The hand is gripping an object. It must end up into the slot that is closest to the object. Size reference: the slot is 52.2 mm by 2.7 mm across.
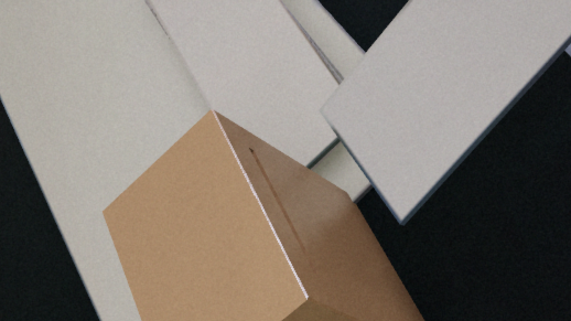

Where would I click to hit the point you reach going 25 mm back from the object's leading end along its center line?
(413, 102)
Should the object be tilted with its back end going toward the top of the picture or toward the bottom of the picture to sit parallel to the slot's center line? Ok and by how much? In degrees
Down, 8°
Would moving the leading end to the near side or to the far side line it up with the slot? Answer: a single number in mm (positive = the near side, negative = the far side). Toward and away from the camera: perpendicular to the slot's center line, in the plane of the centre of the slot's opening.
5.0
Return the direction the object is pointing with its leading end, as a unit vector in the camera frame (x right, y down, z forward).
[-0.59, 0.72, 0.38]
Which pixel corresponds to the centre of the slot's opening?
(282, 208)
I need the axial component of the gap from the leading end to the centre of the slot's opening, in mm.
24.7 mm
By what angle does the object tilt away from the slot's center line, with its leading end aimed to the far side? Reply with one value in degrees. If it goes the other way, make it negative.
4
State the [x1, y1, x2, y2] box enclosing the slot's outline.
[248, 147, 319, 275]
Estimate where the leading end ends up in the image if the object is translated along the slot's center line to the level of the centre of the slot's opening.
(297, 218)
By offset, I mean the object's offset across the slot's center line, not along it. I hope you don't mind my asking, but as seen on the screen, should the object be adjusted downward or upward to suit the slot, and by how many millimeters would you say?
Upward, 5.1 mm
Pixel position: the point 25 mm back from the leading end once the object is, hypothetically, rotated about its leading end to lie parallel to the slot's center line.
(423, 110)
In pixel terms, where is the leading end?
(358, 165)
